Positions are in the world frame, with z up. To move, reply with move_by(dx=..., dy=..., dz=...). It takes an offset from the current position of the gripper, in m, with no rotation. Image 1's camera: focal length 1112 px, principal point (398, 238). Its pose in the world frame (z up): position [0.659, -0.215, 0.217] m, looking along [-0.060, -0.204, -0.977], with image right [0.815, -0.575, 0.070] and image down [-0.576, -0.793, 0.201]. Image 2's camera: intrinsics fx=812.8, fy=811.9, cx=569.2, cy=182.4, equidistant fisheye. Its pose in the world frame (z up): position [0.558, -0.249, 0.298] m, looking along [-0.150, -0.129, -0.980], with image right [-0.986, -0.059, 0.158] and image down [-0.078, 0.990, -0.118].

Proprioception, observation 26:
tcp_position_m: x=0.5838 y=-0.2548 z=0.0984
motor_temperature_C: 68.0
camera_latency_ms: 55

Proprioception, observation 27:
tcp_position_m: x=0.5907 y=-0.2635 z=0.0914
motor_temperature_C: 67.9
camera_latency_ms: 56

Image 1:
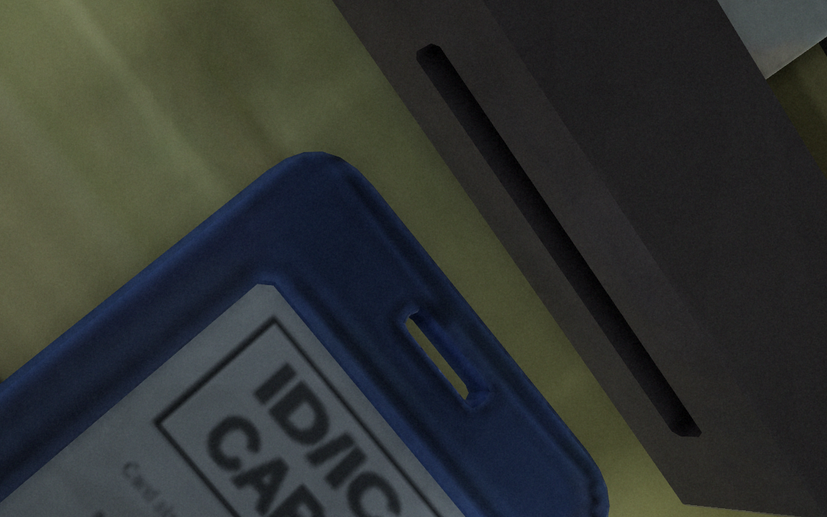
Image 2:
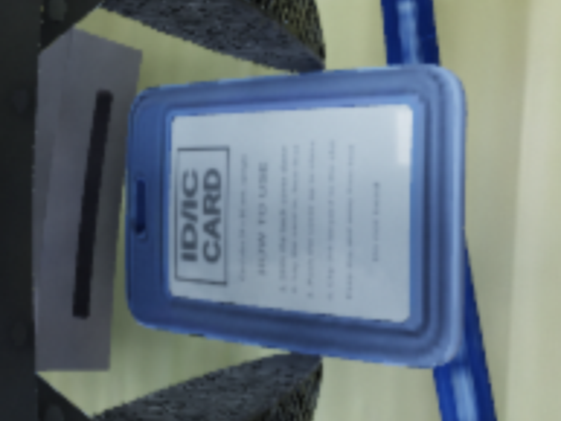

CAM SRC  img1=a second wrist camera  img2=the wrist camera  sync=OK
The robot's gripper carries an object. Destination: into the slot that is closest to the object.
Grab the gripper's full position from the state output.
x=0.5907 y=-0.2635 z=0.0914

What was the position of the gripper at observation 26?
x=0.5838 y=-0.2548 z=0.0984
